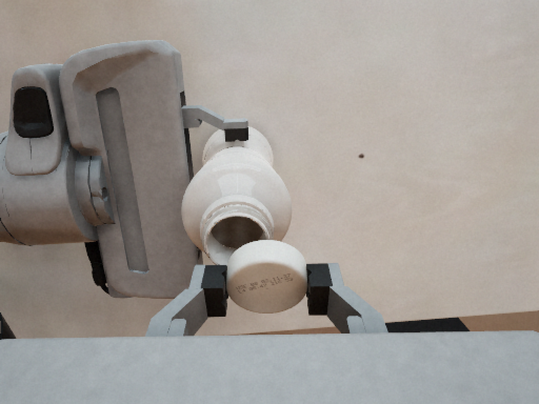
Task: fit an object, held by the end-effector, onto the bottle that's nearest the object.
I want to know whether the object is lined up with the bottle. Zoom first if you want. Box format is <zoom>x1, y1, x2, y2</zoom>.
<zoom>140, 160, 340, 360</zoom>
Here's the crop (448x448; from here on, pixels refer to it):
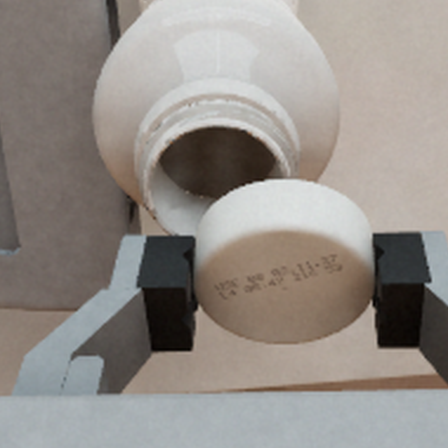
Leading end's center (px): (284, 243)
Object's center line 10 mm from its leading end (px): (284, 279)
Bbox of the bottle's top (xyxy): [143, 120, 291, 252]
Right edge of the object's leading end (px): (372, 242)
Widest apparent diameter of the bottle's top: 149 px
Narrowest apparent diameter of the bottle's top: 131 px
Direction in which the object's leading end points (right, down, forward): [-0.01, -0.59, 0.81]
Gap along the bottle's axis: 9.9 mm
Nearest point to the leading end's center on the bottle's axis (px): (217, 210)
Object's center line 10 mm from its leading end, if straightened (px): (287, 269)
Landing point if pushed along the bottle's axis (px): (281, 221)
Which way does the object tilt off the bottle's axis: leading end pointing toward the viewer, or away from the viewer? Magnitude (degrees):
Toward, 14.7°
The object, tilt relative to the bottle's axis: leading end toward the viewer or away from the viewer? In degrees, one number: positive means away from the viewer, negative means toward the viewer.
-14.7
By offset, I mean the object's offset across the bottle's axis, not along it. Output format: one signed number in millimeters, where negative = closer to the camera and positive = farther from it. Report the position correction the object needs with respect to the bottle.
-9.5
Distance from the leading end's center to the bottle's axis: 16.9 mm
